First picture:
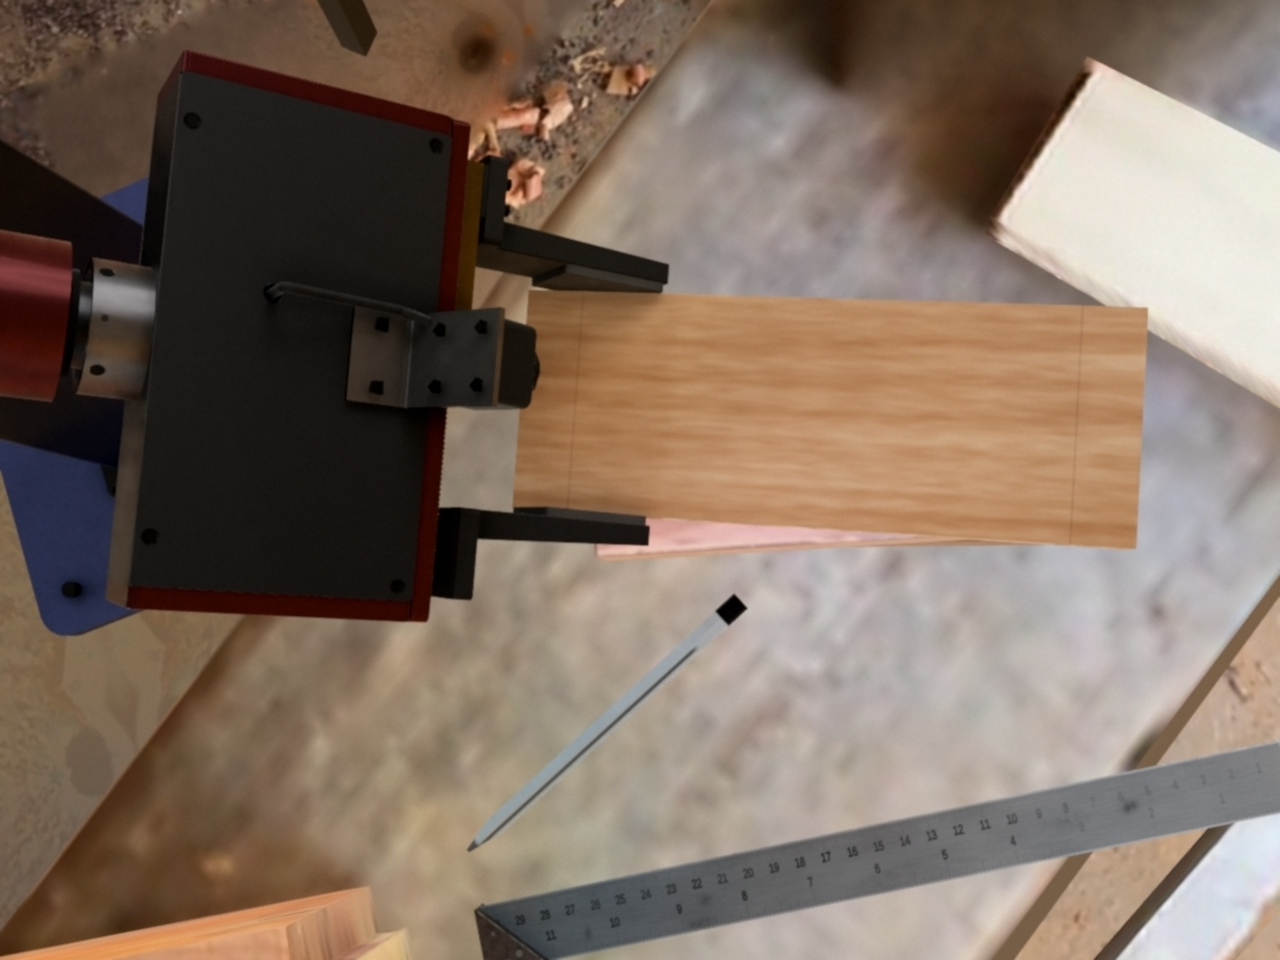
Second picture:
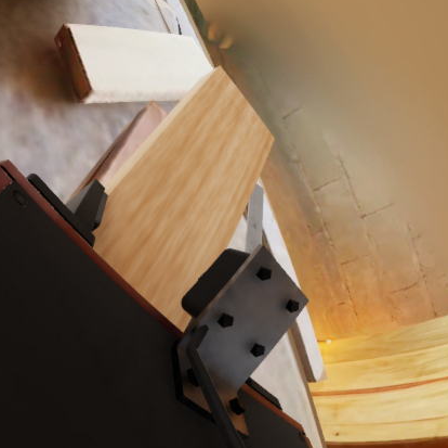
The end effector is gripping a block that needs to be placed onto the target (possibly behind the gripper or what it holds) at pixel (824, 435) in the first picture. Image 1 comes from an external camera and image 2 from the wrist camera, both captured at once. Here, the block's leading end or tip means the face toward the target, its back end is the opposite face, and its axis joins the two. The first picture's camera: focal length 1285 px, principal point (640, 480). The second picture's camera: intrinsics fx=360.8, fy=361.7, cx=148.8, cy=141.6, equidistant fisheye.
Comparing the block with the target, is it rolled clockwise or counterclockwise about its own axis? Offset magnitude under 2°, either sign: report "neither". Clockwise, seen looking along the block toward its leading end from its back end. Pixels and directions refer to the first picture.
clockwise
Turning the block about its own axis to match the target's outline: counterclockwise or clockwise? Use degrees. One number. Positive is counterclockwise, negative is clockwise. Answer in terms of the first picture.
8
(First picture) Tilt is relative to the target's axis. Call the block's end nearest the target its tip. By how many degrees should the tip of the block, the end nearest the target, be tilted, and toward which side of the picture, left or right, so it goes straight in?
3° to the left
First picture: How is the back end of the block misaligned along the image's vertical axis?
Tilted down
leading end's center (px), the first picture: (820, 419)
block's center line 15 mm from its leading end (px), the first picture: (817, 414)
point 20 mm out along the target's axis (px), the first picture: (823, 426)
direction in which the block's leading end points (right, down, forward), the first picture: [0.20, 0.07, 0.98]
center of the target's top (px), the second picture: (150, 207)
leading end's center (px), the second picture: (176, 193)
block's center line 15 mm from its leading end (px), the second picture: (192, 186)
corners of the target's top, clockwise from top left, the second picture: (152, 99), (218, 160), (146, 350), (36, 279)
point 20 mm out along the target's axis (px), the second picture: (168, 197)
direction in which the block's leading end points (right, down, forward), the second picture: [-0.60, 0.36, 0.72]
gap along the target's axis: 29 mm
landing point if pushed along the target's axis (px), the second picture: (148, 207)
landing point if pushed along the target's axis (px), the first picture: (821, 433)
